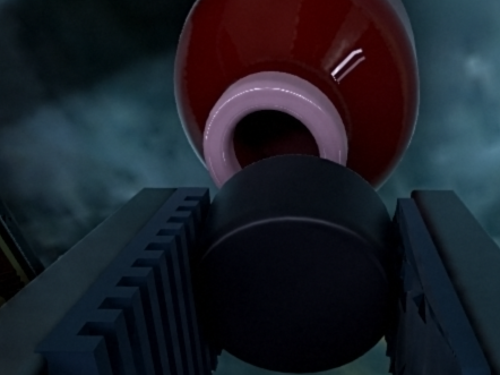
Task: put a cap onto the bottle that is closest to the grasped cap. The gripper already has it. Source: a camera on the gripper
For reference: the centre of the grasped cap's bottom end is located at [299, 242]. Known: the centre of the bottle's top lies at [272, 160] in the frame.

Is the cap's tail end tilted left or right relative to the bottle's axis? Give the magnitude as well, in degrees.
right, 5°
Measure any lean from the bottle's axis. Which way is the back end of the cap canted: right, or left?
It's canted right.
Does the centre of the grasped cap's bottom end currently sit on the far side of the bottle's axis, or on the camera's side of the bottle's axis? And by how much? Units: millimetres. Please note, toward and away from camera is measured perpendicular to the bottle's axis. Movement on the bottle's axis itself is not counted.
far side, 3.9 mm
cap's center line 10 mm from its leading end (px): [295, 286]
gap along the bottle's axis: 12.7 mm
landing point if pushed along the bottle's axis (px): [310, 198]
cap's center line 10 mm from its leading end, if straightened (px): [289, 285]
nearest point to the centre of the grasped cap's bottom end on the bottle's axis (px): [255, 200]
